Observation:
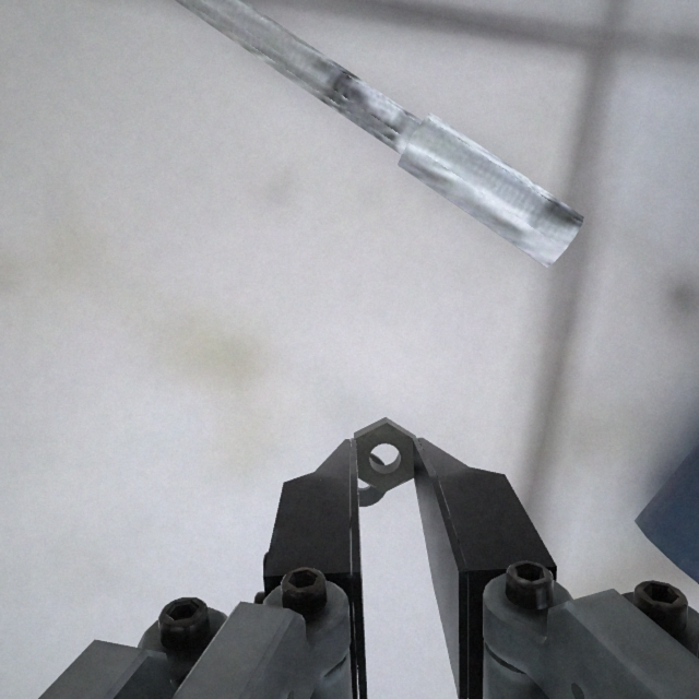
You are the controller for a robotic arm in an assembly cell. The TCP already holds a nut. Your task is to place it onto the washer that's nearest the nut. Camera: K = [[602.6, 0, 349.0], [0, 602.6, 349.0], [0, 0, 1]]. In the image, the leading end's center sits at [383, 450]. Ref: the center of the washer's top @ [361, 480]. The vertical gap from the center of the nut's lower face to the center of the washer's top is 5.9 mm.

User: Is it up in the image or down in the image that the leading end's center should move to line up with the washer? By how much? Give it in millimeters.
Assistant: 8.0 mm down

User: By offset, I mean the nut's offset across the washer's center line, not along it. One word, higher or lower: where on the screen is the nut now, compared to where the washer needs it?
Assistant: higher

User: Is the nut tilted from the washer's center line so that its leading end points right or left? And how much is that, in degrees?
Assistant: 1° left

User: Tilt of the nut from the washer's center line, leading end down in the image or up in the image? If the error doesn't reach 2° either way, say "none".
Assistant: Up

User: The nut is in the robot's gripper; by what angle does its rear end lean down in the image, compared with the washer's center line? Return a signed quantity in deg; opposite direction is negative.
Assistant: 10

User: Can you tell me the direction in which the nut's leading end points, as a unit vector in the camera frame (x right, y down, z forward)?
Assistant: [0.00, -0.15, 0.99]

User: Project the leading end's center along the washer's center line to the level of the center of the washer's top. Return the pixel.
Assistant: [382, 446]

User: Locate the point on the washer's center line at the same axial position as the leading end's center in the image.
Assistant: [361, 485]
